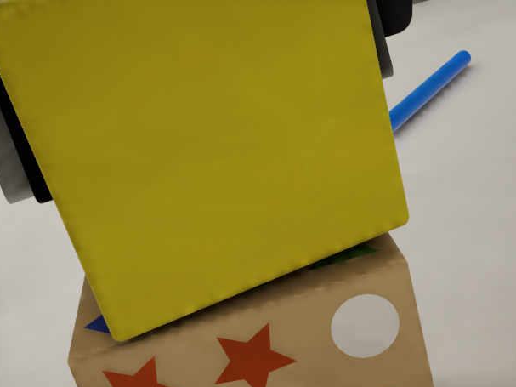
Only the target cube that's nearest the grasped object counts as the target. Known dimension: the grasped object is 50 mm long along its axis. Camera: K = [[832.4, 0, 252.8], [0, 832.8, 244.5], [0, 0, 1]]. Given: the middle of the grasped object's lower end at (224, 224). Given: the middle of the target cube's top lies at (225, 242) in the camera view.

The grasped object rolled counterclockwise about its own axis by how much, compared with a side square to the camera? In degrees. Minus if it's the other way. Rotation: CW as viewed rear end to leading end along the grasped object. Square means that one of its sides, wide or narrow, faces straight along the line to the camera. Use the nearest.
9

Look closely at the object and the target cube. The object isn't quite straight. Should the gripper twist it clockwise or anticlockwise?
clockwise

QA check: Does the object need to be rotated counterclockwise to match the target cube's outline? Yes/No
No

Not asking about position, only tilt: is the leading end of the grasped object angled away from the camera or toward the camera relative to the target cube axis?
Away

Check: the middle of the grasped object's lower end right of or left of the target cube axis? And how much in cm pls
Right, 0.07 cm

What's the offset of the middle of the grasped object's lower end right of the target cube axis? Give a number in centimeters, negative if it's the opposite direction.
0.07

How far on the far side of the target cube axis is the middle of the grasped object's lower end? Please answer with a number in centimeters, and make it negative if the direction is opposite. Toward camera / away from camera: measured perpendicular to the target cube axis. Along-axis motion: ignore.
-0.08

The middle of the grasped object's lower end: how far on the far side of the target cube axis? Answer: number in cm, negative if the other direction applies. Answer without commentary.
-0.08

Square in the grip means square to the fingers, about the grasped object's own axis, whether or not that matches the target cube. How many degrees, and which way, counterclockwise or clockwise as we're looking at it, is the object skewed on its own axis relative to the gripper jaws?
10 degrees counterclockwise

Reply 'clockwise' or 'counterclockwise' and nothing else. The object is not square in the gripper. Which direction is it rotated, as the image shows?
counterclockwise

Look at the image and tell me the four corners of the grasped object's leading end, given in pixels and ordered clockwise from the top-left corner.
(75, 223), (301, 136), (414, 224), (116, 348)

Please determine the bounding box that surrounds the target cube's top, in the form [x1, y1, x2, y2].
[64, 160, 413, 355]

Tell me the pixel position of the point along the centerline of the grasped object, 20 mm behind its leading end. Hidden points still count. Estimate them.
(191, 120)

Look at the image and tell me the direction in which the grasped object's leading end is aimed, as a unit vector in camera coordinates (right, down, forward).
[0.26, 0.84, 0.47]

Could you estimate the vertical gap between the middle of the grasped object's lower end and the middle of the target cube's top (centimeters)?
0.37 cm

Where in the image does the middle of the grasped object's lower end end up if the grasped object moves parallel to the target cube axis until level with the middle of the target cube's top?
(229, 242)

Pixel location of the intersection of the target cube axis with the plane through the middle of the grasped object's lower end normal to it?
(220, 223)

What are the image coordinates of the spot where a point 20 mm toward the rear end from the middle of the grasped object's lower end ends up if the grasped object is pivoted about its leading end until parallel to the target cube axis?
(194, 116)
